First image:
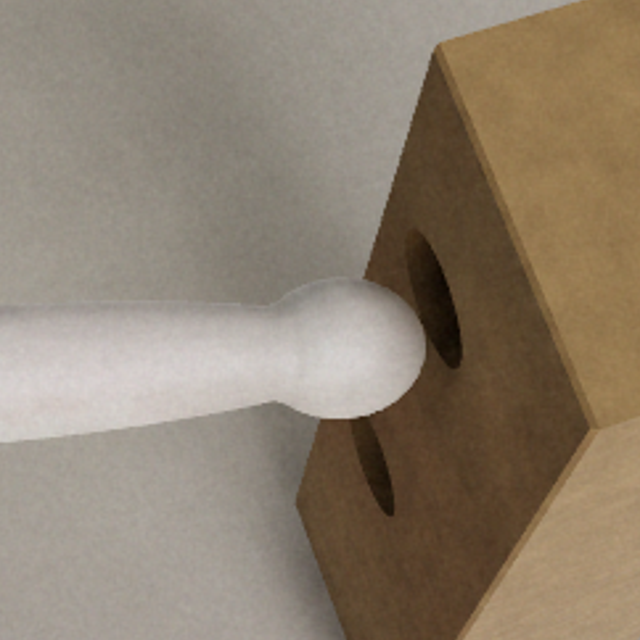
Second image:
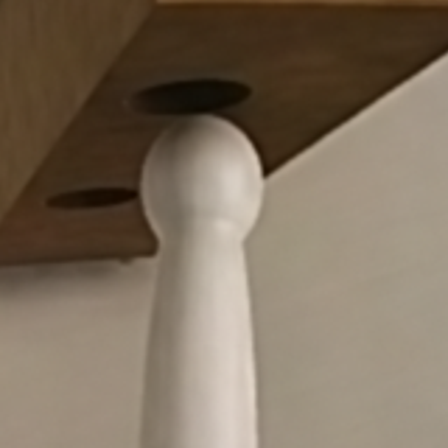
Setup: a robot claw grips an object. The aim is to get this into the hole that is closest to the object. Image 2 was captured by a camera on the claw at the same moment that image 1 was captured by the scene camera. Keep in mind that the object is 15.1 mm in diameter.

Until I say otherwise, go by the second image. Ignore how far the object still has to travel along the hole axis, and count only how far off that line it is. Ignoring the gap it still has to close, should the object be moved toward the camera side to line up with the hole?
Yes

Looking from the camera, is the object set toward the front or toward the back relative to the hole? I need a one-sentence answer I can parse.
It is set toward the back.

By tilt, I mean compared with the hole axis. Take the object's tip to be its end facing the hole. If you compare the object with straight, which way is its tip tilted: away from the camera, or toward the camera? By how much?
Away from the camera, 14 degrees

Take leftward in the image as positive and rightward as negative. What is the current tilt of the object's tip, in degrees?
-6°

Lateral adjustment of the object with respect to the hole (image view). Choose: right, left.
Left

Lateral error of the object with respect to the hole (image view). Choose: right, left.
Right

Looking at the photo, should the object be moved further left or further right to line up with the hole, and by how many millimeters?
Further left, 2 mm
